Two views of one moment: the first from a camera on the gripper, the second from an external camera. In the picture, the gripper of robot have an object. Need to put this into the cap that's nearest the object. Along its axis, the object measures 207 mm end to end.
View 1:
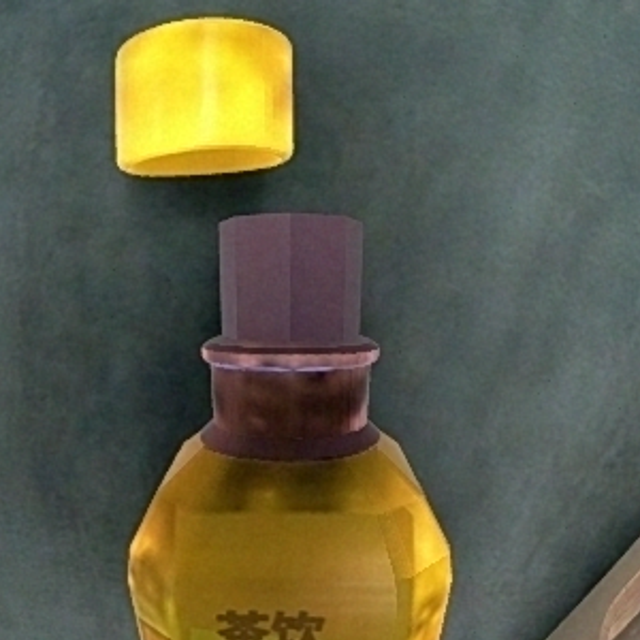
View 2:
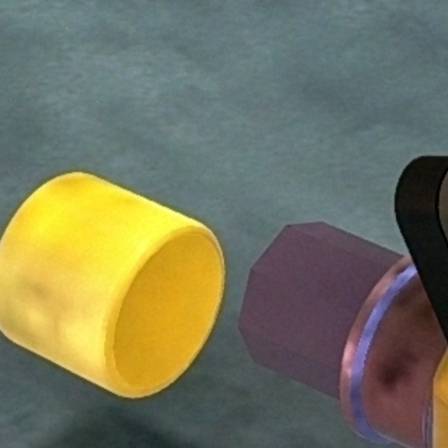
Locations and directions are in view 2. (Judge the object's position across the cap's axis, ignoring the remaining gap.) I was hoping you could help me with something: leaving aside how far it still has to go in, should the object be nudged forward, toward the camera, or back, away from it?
forward

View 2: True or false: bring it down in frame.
True

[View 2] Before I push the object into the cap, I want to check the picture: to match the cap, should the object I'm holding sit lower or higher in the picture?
lower

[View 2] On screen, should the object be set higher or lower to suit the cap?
lower
